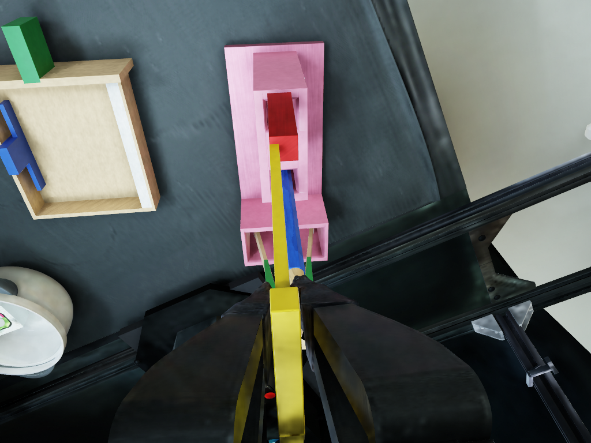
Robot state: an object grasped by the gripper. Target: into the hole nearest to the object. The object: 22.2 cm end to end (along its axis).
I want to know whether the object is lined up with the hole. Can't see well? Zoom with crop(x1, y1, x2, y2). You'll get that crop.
crop(220, 60, 330, 170)
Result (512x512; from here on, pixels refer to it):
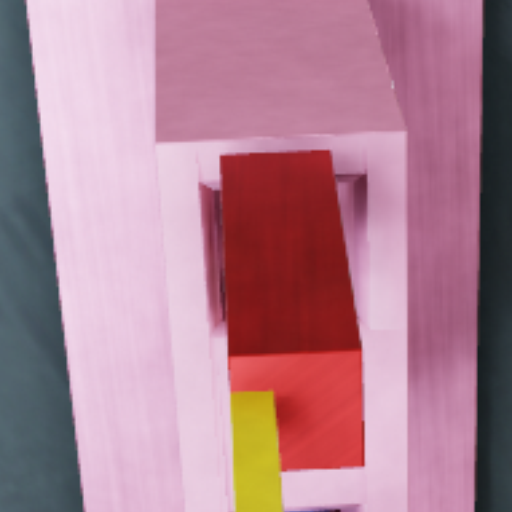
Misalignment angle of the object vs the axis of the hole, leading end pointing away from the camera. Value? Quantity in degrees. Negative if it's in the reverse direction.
-1.2
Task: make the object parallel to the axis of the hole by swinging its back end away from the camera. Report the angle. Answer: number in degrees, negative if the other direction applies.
-1.2
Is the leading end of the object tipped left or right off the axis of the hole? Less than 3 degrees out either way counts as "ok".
ok
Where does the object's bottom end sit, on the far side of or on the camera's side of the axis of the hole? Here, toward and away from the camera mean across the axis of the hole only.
Camera's side
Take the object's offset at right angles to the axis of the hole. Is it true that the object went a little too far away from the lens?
No
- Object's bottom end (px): x=277, y=204
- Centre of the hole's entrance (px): x=286, y=257
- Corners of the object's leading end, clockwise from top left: x=219, y=153, x=331, y=148, x=333, y=254, x=225, y=259
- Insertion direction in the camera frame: [-0.08, -0.59, 0.80]
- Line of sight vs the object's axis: 22.3 degrees
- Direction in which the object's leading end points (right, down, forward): [-0.07, -0.61, 0.79]
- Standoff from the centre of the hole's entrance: 1.0 mm
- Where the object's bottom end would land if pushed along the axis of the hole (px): x=277, y=202
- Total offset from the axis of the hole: 8.1 mm
